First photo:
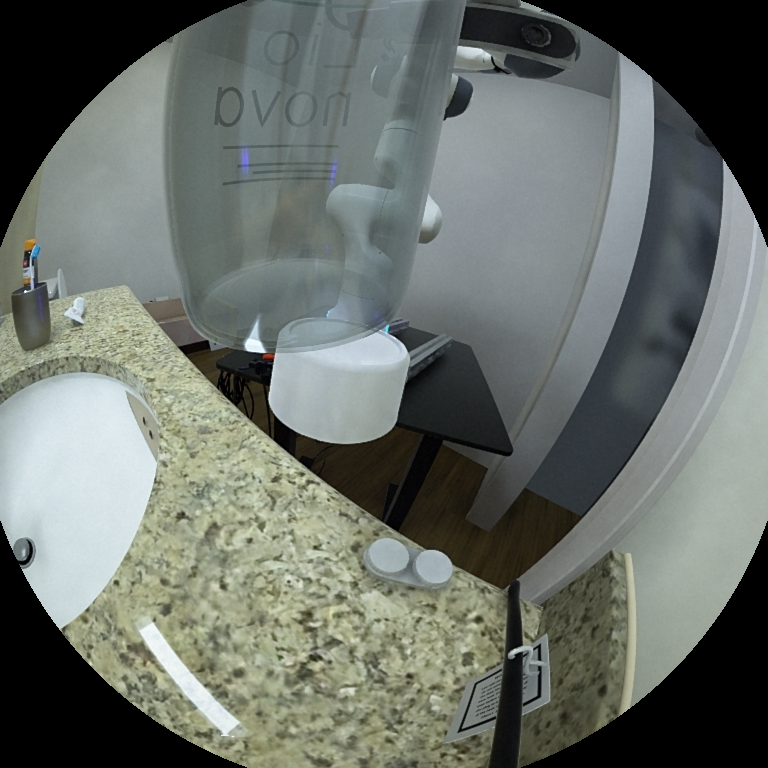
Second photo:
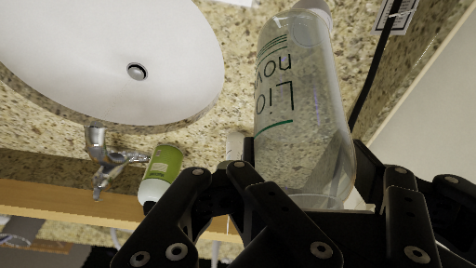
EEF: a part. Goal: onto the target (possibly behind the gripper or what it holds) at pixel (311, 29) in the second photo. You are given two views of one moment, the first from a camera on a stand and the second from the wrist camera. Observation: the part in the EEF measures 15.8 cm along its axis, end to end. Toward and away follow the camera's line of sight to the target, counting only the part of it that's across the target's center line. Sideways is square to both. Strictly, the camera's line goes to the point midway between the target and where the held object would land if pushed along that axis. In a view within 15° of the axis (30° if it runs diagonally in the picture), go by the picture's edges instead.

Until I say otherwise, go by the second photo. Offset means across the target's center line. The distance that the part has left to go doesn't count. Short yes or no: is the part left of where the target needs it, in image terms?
Yes
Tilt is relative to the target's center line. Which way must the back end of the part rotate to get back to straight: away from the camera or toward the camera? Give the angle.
Toward the camera, 15°
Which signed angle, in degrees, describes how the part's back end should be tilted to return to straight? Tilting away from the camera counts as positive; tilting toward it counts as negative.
-15°
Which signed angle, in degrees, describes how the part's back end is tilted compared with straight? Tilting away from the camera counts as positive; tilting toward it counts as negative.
+15°
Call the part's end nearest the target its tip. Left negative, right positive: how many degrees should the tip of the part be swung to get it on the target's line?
-5°
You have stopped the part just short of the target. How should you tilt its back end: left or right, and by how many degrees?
Right, 5°
